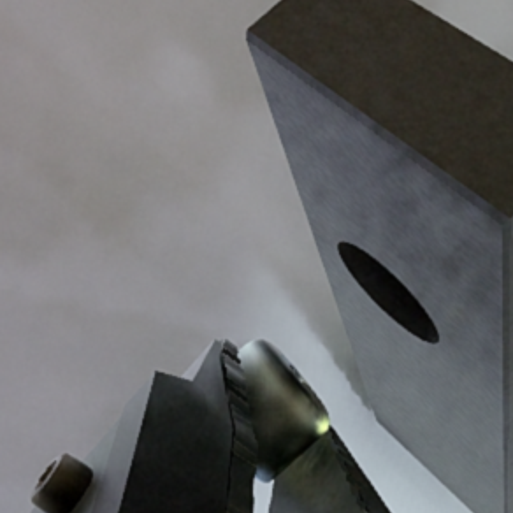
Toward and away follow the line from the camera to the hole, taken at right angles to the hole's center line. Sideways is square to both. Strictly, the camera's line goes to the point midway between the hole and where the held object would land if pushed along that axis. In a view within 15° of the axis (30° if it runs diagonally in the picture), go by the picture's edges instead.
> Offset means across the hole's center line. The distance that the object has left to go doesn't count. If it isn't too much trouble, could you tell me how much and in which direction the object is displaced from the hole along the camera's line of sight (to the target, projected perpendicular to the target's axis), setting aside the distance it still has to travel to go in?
3.1 mm away from the camera
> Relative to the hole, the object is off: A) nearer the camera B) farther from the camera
B
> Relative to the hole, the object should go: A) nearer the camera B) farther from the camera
A
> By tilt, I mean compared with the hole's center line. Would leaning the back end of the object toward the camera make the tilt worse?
No
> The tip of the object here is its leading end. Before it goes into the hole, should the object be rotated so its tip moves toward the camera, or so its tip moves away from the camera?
It should be rotated so its tip moves away from the camera.
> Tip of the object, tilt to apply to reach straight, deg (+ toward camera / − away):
-11°
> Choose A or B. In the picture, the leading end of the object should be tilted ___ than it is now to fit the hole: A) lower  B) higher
B
